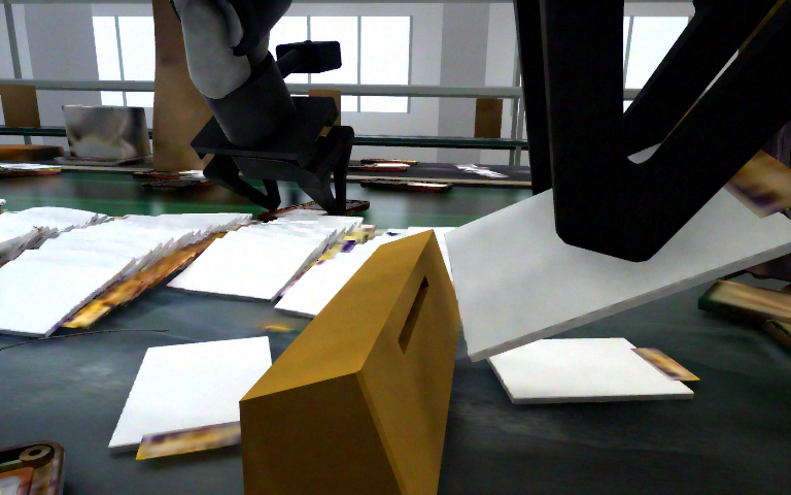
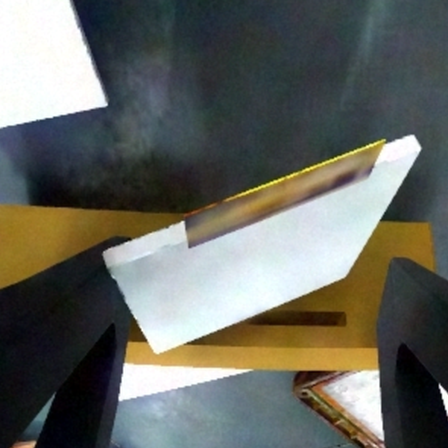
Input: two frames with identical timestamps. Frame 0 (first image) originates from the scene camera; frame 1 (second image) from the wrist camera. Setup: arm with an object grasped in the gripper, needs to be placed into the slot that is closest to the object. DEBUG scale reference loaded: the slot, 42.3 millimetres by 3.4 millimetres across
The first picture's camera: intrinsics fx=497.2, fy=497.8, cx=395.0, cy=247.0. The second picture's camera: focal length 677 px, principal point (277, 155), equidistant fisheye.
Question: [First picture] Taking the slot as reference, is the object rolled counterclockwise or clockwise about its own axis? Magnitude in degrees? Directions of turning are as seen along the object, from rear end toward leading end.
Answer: counterclockwise, 24.3°

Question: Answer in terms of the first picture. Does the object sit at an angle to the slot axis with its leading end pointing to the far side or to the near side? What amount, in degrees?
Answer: far side, 1.2°

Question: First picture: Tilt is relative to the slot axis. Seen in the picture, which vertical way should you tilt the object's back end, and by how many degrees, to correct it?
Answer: Down, 5.5°

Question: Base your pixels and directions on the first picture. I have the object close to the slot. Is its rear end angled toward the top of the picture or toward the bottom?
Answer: Top

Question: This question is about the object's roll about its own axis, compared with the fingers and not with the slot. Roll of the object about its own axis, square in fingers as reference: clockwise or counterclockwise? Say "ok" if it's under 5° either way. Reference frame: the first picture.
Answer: counterclockwise

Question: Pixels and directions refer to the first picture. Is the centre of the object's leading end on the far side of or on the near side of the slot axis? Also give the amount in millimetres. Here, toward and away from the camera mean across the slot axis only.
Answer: 0 mm

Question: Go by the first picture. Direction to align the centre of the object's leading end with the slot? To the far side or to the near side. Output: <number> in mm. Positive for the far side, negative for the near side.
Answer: 0
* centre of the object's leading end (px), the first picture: (454, 289)
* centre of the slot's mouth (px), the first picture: (416, 308)
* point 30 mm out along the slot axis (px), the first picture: (550, 271)
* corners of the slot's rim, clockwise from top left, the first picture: (425, 274), (429, 286), (403, 356), (397, 340)
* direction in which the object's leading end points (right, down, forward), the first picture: [-0.89, 0.38, 0.25]
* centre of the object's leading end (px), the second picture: (250, 311)
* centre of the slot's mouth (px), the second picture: (248, 317)
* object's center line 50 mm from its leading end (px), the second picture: (271, 224)
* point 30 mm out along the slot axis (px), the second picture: (258, 263)
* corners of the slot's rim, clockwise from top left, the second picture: (149, 305), (346, 311), (347, 326), (148, 320)
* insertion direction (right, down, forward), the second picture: [-0.10, 0.53, 0.85]
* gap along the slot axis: 10 mm
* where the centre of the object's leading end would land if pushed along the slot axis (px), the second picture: (247, 325)
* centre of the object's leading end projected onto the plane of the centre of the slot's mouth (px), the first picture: (413, 300)

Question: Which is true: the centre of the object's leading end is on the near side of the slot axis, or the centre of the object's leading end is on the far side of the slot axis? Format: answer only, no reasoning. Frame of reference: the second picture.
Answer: near side
